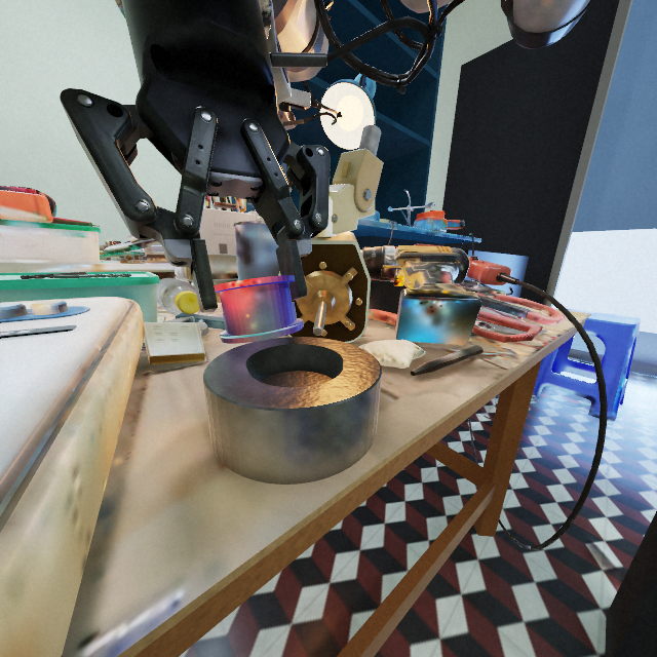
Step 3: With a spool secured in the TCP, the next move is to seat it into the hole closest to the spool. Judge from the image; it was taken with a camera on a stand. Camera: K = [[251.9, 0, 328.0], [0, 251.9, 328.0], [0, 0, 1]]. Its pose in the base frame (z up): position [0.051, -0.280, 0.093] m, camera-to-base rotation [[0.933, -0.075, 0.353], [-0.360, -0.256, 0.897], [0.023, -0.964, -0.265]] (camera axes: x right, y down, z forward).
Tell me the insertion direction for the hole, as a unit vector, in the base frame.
[0.00, 0.00, -1.00]
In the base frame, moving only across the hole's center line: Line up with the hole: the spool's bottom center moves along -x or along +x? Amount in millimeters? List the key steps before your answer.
Move right ≈ 18.9 mm, along [0.99, -0.17, 0.00]
Move to the far side ≈ -30.0 mm, along [0.17, 0.99, 0.00]
x: 18.9 × 0.99 + -30.0 × 0.17 = 13.6 mm
=> 13.6 mm +x
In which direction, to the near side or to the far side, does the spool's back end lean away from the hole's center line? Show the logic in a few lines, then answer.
If it were straight, the spool would be seen about 74° from end-on
It's seen about 82° from end-on
Its back end leans 82 - 74 = 8° to the far side, so its bottom points to the near side
=> far side
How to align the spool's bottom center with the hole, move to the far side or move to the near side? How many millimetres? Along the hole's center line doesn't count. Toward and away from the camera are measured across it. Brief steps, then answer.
Bottom at (263, 333), hole at (296, 361)
Gap along the axis ≈ 8.4 mm
Pushed straight in, it lands at (264, 345)
Its miss has a component of 17.3 px to the far side
Scale that way ≈ 0.58 px/mm
Offset = 17.3 / 0.58 = 29.8 mm
=> 29.8 mm to the near side
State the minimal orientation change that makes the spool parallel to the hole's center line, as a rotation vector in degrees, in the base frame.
[10, 7, 0]
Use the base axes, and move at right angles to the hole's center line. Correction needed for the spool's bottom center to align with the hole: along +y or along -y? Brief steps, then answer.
Move right ≈ 18.9 mm, along [0.99, -0.17, 0.00]
Move to the far side ≈ -30.0 mm, along [0.17, 0.99, 0.00]
y: 18.9 × -0.17 + -30.0 × 0.99 = -32.9 mm
=> -y
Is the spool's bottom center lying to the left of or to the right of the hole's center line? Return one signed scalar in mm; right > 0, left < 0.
-18.9
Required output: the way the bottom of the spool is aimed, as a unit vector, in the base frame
[0.12, -0.17, -0.98]
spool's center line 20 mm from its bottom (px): (258, 303)
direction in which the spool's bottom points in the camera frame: [0.15, 0.98, 0.15]
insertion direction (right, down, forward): [-0.02, 0.96, 0.27]
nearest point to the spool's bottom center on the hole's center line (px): (296, 347)
